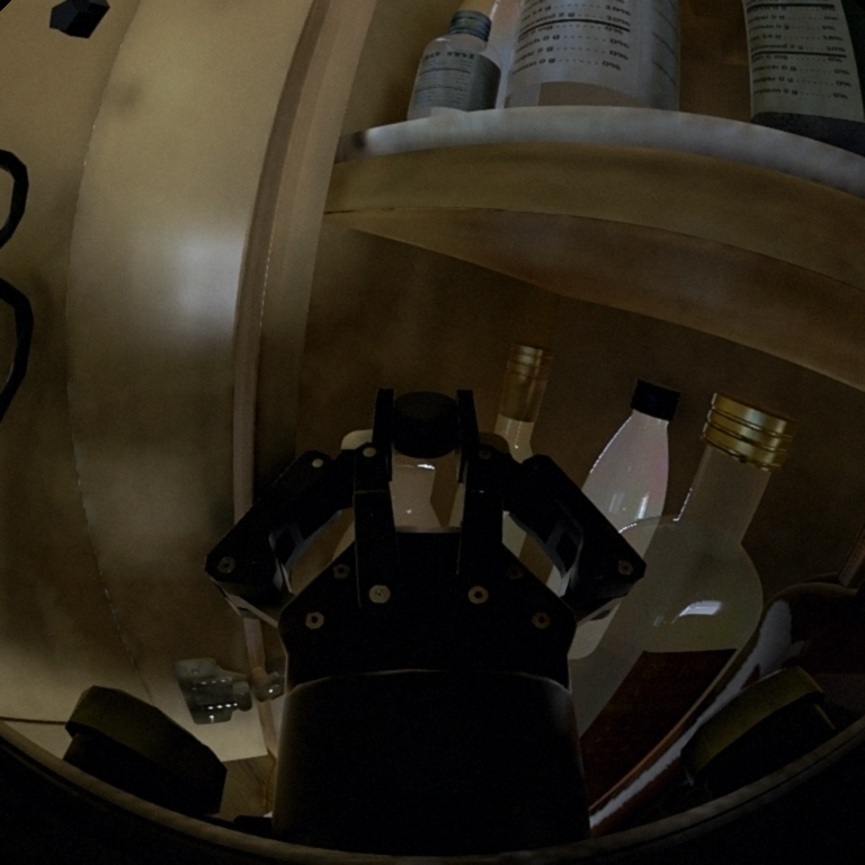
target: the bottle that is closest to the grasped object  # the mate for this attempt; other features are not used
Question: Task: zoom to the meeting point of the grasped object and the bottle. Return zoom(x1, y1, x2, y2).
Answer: zoom(360, 390, 480, 510)
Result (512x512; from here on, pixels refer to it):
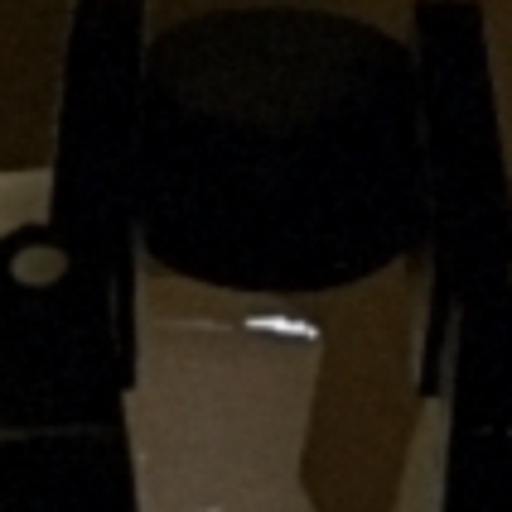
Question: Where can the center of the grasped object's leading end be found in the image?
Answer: [272, 220]
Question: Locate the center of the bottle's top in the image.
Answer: [209, 324]
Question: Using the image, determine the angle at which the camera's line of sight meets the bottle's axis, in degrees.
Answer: 66°
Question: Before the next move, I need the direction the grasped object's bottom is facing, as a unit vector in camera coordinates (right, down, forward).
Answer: [-0.04, 0.87, 0.49]
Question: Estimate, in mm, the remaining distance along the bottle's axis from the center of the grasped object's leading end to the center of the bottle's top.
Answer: 13 mm
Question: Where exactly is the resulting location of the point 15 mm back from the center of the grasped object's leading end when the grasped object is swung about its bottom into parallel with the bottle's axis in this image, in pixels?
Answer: [297, 87]
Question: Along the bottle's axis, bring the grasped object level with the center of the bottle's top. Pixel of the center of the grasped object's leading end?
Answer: [252, 330]
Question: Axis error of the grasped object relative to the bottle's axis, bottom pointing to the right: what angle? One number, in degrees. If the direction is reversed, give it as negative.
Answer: +8
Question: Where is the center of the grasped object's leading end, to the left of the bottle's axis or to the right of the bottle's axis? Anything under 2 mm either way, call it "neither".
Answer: right
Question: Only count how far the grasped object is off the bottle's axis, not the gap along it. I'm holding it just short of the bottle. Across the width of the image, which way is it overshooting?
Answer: To the right.
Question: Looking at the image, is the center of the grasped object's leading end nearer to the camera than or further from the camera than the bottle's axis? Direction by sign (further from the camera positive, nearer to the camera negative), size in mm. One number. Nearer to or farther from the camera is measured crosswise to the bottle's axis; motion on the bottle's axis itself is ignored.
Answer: 0
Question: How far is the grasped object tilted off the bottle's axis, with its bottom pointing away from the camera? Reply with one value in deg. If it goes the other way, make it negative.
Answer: +11
